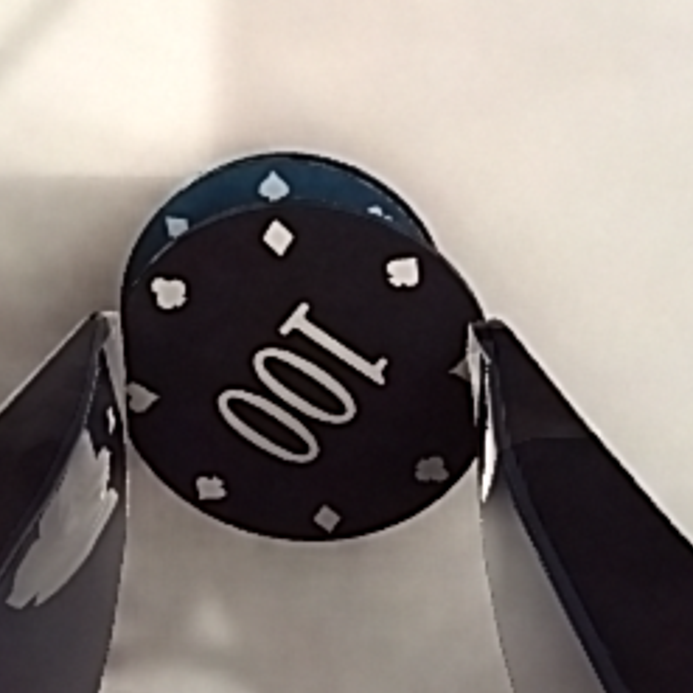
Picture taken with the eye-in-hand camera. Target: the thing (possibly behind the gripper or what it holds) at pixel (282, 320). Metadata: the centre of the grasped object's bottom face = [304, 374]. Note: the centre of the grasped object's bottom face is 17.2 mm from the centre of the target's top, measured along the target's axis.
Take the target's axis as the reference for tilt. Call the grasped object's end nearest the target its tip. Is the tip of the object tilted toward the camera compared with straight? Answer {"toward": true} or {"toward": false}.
{"toward": true}

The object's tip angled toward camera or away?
toward
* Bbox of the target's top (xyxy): [120, 160, 448, 467]
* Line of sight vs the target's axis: 17 deg
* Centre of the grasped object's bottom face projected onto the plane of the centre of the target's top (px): [312, 326]
